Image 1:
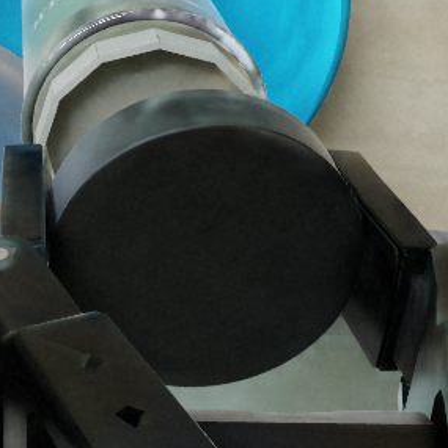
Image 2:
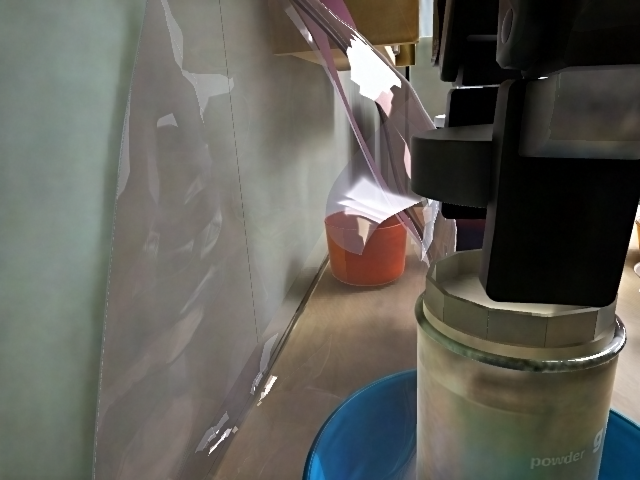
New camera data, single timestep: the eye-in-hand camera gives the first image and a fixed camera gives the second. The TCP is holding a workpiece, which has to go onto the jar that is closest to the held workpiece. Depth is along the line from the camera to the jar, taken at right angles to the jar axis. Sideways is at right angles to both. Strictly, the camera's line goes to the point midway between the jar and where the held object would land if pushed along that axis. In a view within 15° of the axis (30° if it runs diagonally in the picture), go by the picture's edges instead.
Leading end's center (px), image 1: (191, 223)
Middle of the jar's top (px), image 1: (151, 149)
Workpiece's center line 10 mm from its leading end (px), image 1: (202, 257)
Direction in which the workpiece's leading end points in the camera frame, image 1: [-0.01, -0.43, 0.90]
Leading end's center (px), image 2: (520, 184)
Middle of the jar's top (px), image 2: (513, 275)
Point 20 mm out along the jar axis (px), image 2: (520, 199)
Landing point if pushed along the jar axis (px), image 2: (512, 281)
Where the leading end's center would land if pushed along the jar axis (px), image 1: (168, 156)
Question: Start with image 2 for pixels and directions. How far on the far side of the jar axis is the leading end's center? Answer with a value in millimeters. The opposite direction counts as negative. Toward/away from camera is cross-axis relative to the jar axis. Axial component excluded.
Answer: -3.6
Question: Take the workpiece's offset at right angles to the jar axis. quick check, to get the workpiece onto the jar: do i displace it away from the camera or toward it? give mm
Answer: away from the camera, 3.6 mm
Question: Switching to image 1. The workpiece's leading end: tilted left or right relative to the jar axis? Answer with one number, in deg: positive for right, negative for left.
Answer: 0
